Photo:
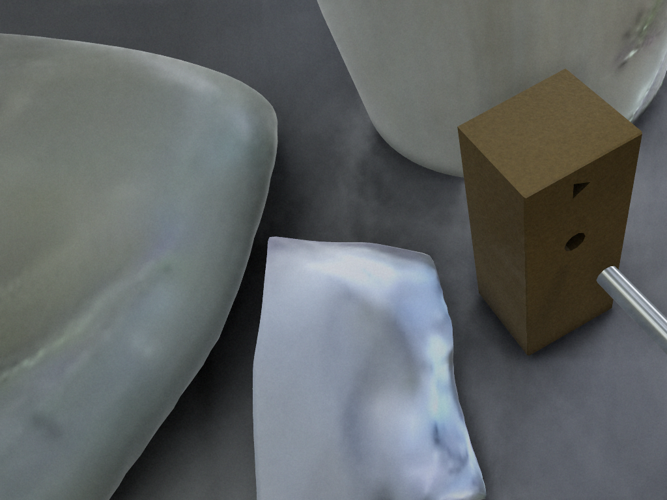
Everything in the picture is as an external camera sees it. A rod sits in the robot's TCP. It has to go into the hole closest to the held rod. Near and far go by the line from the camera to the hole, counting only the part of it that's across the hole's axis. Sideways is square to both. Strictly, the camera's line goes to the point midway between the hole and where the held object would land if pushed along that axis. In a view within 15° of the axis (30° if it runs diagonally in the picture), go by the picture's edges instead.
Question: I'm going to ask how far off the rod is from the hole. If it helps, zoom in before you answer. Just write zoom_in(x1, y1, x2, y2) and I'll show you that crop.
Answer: zoom_in(517, 190, 667, 340)
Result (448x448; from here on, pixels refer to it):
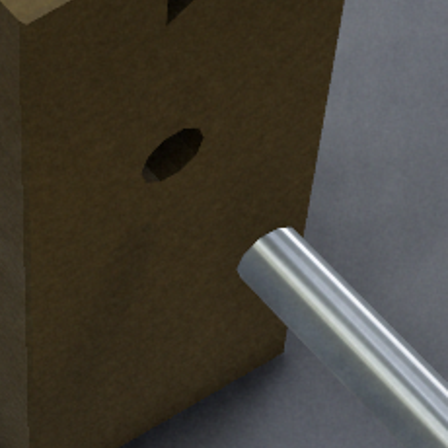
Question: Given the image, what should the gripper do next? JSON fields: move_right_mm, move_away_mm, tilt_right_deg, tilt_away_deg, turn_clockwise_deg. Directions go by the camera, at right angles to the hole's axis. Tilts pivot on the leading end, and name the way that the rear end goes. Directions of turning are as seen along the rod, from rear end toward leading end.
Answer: {"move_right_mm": -0.1, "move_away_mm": -0.4, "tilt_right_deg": -1, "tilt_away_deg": 1, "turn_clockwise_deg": 0}
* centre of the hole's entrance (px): (172, 155)
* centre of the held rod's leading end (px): (265, 252)
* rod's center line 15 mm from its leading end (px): (393, 382)
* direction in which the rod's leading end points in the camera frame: [-0.43, -0.66, 0.62]
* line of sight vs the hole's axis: 64 degrees
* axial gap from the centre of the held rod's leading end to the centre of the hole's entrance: 11.9 mm
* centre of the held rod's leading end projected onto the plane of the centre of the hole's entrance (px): (174, 156)
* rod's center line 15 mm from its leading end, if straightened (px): (392, 385)
